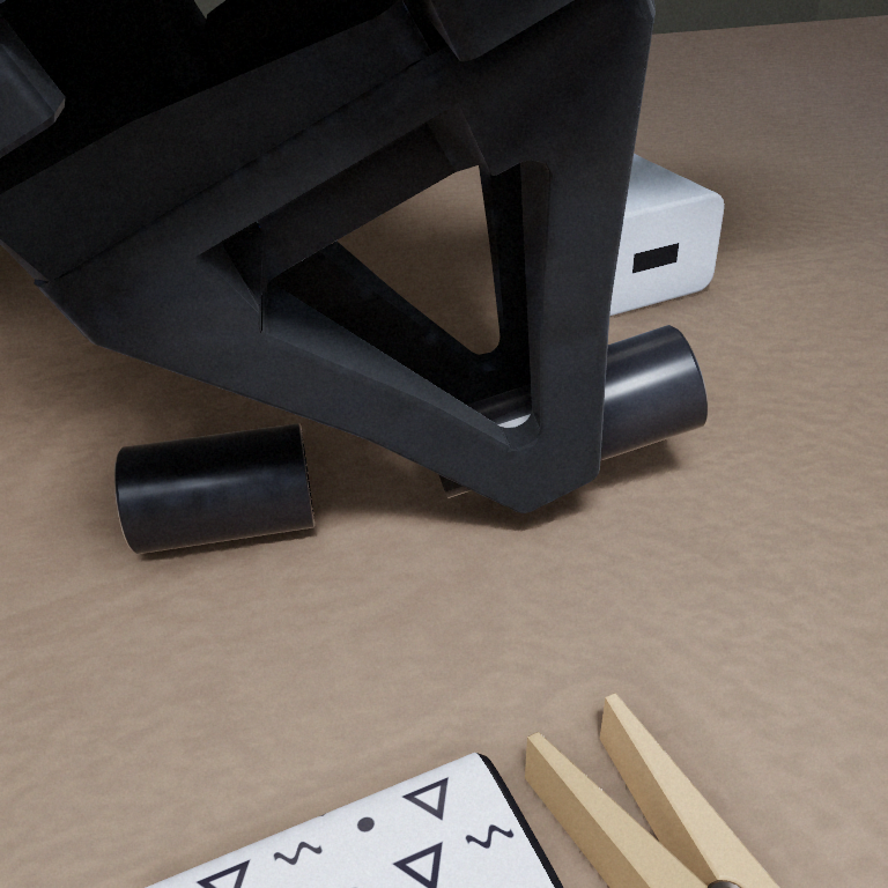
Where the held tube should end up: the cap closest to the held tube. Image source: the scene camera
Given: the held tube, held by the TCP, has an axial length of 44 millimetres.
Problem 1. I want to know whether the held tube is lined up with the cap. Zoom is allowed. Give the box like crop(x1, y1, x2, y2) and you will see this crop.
crop(280, 180, 810, 710)
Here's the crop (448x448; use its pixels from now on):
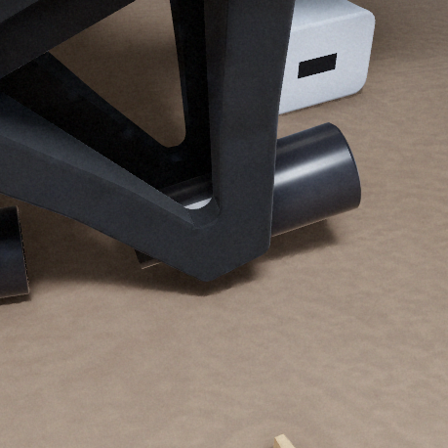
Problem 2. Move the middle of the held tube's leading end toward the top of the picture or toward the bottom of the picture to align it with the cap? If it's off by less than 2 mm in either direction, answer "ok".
ok
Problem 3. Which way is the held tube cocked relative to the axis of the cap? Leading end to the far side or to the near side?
far side
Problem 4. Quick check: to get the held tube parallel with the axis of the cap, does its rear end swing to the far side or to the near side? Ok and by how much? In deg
far side, 9.1°
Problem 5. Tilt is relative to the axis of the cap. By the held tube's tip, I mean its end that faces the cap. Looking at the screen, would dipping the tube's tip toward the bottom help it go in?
No
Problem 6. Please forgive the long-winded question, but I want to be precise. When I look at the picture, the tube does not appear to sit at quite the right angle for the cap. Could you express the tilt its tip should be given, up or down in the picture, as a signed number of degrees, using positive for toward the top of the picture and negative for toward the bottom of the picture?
+10.2°
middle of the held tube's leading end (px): (131, 235)
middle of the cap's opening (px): (23, 249)
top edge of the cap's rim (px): (18, 210)
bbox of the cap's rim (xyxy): [18, 210, 29, 288]
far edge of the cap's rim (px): (24, 249)
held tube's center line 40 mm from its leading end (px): (326, 170)
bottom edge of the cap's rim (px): (29, 288)
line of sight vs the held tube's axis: 88.0°
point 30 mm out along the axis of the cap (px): (171, 228)
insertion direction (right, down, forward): [-0.98, 0.14, -0.14]
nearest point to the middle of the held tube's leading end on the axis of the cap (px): (127, 234)
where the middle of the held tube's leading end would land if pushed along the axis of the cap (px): (23, 251)
